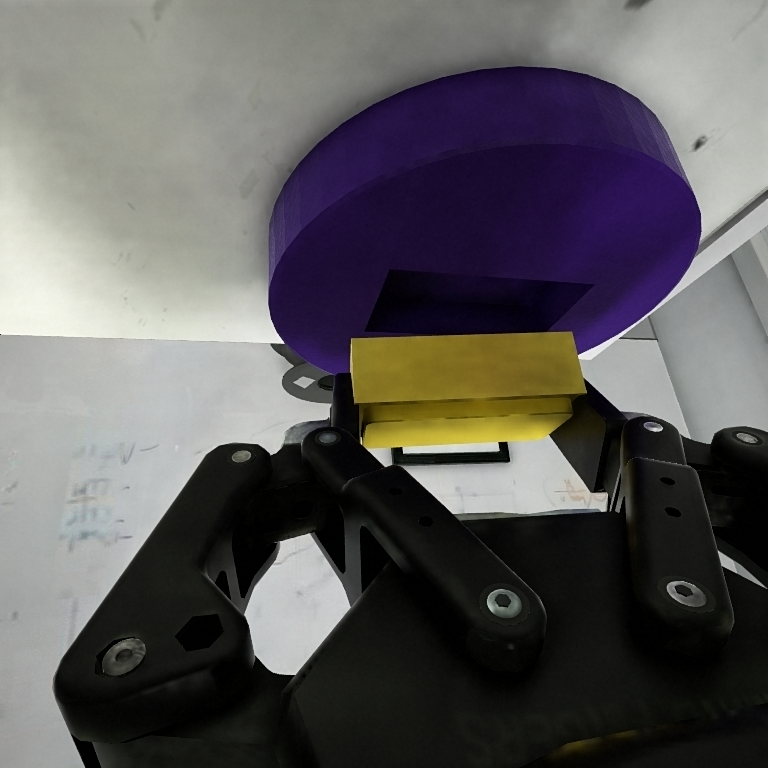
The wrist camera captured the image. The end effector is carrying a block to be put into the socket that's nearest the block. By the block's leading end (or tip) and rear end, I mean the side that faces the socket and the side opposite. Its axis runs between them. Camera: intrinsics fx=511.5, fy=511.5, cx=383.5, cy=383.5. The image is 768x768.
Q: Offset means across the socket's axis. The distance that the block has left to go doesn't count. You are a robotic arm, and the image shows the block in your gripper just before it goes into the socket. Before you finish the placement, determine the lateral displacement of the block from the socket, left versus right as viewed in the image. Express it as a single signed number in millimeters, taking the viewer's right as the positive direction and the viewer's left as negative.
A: -9.6 mm
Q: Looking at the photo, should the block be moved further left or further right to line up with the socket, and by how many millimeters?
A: Further right, 9.6 mm
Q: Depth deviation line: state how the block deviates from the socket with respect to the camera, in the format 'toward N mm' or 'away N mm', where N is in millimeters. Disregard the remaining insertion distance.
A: toward 2.9 mm
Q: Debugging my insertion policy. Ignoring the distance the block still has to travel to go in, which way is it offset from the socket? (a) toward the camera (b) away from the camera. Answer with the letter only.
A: a
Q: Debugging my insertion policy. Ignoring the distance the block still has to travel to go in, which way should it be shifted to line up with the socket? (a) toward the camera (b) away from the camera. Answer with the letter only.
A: b
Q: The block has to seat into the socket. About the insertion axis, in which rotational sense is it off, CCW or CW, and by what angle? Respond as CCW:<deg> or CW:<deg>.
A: CCW:10
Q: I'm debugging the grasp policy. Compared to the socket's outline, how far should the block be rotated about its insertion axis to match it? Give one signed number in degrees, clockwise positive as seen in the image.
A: 10°
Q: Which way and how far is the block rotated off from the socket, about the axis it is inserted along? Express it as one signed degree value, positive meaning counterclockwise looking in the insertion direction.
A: +10°
